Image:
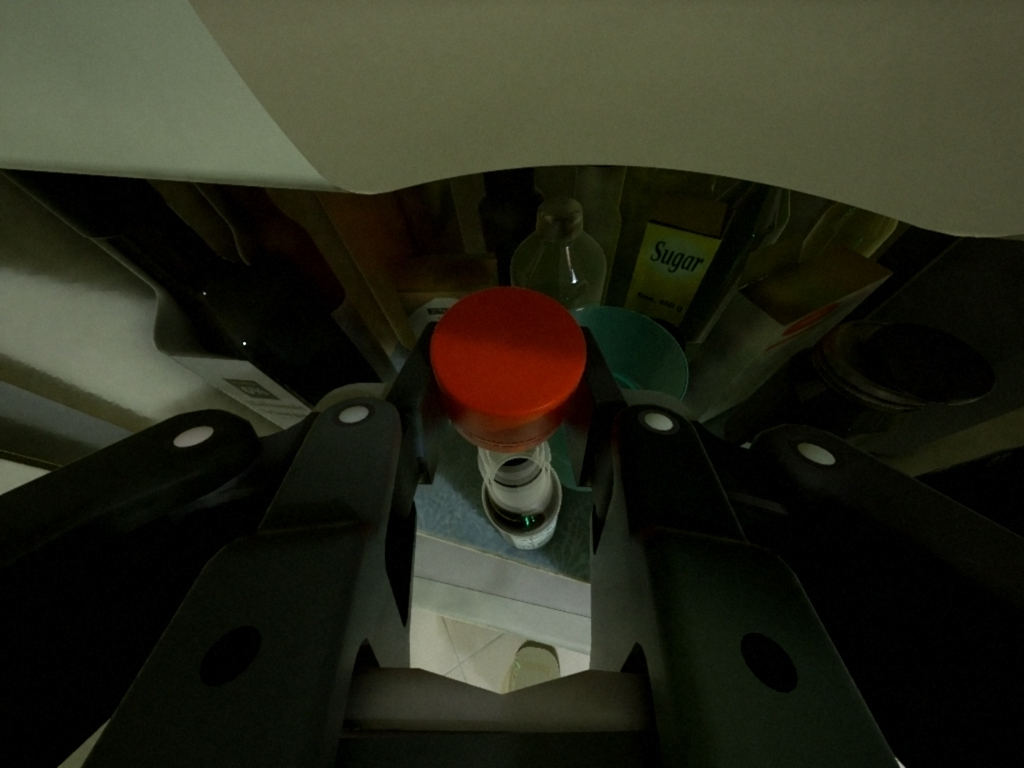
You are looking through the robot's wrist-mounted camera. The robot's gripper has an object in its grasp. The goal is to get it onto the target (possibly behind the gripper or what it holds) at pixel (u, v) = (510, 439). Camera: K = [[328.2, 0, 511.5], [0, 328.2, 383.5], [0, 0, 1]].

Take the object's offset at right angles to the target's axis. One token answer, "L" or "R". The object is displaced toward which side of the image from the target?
R

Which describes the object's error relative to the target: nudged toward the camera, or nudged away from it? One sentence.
It's nudged toward the camera.

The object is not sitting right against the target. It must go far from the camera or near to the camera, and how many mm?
Far from the camera, by 7.2 mm.

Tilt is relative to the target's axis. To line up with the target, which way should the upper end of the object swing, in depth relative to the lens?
Away from the lens

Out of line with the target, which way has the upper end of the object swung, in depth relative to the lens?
Toward the lens

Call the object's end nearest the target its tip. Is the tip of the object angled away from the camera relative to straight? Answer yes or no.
yes

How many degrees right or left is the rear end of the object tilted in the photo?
5.4° right.

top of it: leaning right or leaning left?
right
